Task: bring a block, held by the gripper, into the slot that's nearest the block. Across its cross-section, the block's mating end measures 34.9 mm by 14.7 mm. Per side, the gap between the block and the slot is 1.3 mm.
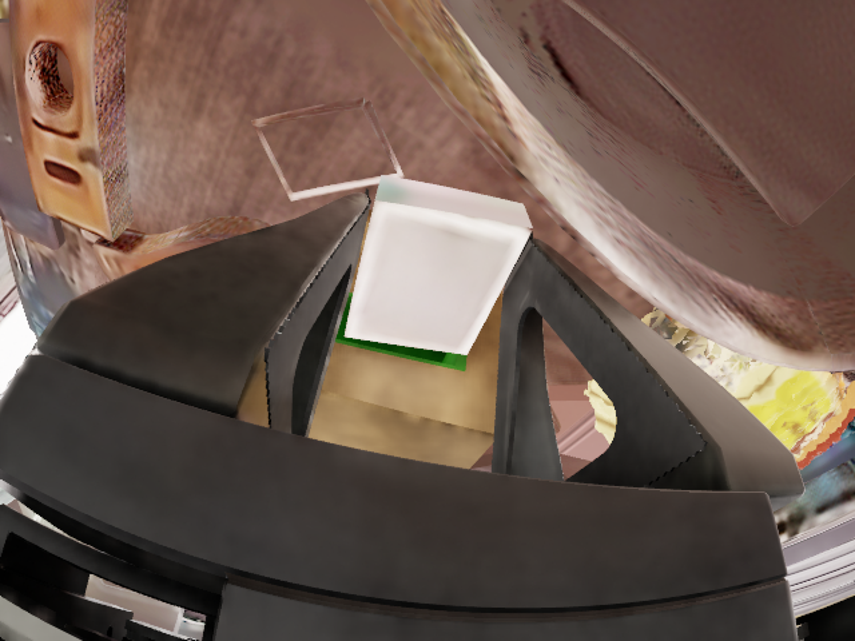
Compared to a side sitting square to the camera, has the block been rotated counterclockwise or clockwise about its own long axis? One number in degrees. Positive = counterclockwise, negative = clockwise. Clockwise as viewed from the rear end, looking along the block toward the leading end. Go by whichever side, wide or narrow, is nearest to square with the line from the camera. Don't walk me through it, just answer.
12
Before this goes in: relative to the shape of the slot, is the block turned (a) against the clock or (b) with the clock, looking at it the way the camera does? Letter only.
a
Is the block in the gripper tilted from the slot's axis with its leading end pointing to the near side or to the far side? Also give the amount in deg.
4 deg to the near side
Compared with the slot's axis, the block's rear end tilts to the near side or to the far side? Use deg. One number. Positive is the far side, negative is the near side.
4
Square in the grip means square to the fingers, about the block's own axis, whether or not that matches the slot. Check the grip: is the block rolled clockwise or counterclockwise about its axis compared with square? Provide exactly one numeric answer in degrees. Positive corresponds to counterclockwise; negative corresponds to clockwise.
1
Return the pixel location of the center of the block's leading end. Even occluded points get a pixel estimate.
(407, 330)
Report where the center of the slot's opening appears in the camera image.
(395, 331)
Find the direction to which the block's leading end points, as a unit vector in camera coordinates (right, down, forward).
[-0.27, 0.68, 0.68]
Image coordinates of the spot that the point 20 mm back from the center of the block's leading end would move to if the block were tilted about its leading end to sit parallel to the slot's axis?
(425, 281)
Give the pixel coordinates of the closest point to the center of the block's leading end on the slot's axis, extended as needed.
(396, 326)
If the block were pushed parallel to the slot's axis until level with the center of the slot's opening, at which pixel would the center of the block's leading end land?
(406, 335)
